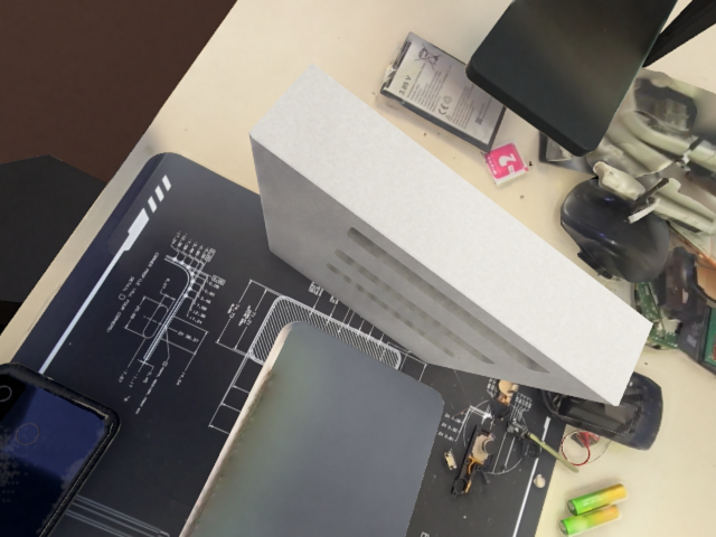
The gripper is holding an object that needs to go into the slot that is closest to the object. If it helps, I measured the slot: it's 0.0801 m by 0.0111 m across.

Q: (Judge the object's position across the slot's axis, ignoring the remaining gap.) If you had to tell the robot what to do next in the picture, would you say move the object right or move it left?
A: I'd say move it right.

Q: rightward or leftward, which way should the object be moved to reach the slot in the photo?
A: rightward

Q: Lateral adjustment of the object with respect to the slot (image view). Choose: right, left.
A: Right

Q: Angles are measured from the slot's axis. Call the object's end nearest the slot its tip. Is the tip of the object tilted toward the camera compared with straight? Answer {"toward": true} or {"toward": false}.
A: {"toward": false}

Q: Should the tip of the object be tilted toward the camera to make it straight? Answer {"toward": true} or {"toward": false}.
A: {"toward": true}

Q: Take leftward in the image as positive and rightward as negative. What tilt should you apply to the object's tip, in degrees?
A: -11°
